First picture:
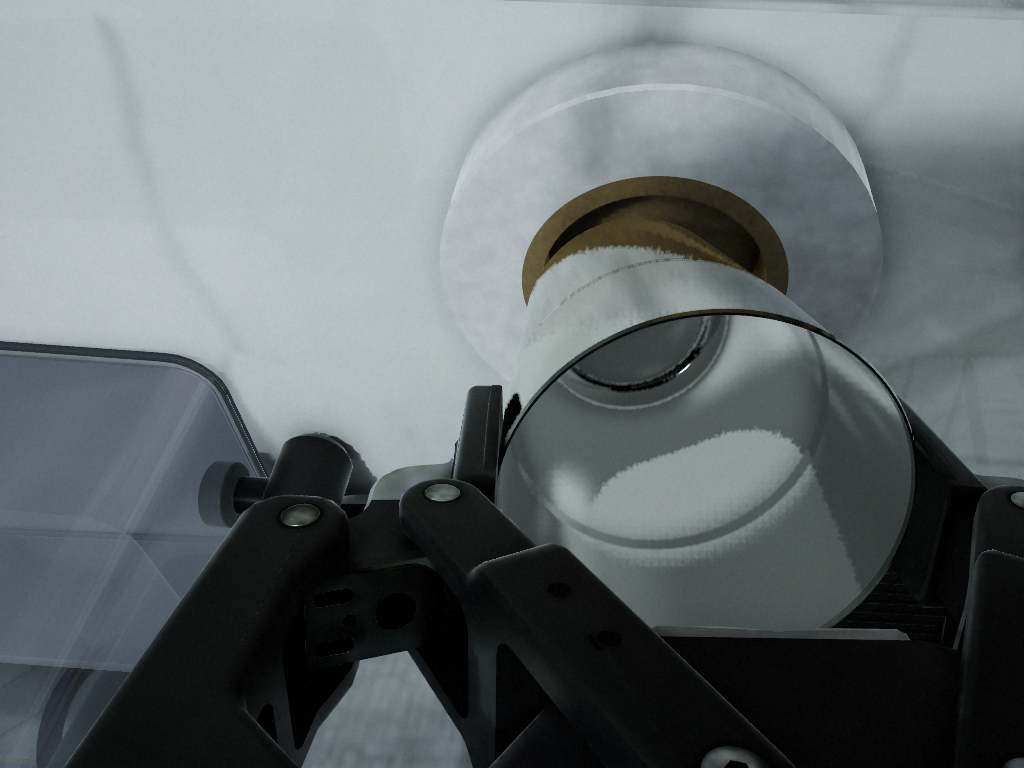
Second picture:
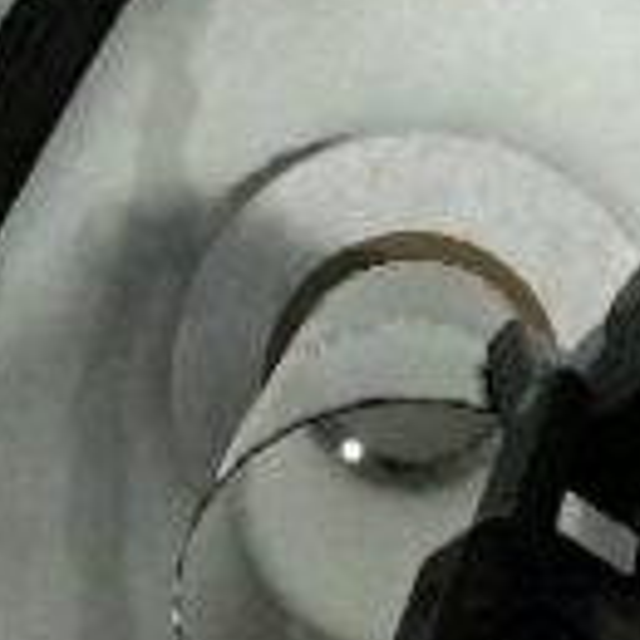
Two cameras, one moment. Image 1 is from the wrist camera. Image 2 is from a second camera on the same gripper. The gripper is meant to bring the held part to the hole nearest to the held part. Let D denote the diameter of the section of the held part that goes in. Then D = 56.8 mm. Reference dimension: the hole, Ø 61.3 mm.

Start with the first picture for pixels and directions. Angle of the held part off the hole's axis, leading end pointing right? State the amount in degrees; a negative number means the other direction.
-8
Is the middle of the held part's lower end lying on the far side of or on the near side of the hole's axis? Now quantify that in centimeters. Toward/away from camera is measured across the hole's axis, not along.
0.2 cm to the near side
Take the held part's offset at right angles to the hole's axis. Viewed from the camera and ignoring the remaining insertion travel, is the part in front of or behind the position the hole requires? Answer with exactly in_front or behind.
in_front
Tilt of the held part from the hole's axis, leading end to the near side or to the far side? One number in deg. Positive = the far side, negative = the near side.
23
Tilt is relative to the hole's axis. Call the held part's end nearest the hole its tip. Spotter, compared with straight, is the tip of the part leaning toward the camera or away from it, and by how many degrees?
Away from the camera, 23°
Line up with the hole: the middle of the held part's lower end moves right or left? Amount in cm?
0.6 cm right
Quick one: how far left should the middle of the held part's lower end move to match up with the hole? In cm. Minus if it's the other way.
-0.6
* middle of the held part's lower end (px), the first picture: (628,313)
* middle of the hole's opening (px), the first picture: (651,288)
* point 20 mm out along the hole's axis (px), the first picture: (650,337)
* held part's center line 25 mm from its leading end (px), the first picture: (641,346)
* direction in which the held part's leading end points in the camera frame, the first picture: [0.00, -0.39, 0.92]
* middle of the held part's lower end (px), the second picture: (415,374)
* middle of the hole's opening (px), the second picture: (408,390)
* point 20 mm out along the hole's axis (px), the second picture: (384,394)
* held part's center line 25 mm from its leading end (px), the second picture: (416,421)
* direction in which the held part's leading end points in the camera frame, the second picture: [-0.03, -0.26, 0.96]
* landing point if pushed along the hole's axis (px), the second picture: (428,373)
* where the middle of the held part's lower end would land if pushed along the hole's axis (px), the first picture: (629,283)
